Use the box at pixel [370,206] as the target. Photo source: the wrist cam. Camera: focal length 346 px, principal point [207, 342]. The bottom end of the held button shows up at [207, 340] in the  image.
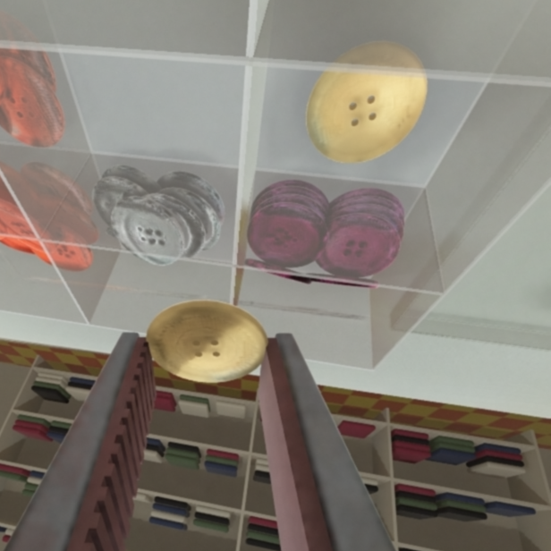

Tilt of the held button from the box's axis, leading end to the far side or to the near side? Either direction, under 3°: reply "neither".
far side
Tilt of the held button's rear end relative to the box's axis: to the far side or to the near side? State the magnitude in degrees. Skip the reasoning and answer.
near side, 9°
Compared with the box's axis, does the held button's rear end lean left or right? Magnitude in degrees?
right, 8°
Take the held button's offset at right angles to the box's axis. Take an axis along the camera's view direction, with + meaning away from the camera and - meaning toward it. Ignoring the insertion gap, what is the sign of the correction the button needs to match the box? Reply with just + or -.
-
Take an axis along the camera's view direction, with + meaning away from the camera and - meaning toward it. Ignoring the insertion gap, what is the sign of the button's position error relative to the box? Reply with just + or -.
+
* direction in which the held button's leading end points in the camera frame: [0.07, -0.77, 0.63]
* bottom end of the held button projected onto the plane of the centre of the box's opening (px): [223, 266]
